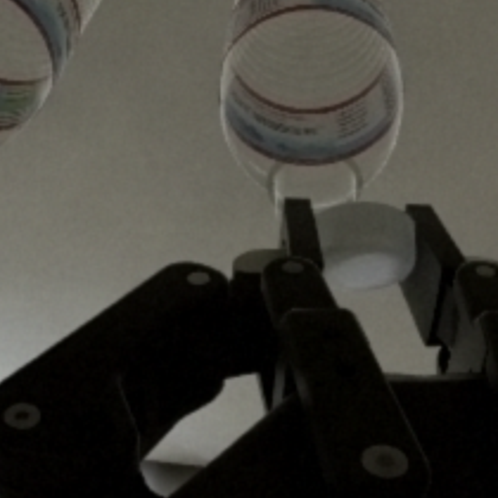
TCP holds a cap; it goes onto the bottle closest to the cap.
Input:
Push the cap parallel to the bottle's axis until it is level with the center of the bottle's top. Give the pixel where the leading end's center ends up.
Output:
[356, 201]
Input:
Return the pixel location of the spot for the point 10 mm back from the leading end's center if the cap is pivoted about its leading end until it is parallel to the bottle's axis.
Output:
[362, 259]
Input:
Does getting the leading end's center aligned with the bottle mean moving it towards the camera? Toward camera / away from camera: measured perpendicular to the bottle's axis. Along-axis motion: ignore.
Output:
No
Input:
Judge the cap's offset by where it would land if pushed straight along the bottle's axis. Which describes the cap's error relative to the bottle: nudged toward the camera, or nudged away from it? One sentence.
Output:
It's nudged toward the camera.
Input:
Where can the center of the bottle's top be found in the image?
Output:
[315, 211]
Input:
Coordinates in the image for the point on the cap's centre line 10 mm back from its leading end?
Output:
[361, 264]
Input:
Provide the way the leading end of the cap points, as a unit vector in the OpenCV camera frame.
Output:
[0.05, -0.78, 0.62]
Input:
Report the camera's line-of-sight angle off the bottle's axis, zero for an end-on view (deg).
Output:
45
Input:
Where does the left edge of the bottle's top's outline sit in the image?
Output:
[274, 214]
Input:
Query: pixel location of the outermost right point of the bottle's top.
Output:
[357, 207]
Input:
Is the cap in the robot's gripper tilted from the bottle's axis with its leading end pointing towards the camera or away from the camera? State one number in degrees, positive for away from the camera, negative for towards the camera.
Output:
-14
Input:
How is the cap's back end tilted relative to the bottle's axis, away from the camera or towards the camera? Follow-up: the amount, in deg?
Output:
14° away
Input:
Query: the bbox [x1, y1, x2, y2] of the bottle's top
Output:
[274, 180, 357, 239]
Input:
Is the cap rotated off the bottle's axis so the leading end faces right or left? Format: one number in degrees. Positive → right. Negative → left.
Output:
2
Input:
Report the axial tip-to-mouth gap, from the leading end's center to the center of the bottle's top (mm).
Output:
10.8
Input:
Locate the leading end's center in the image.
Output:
[359, 230]
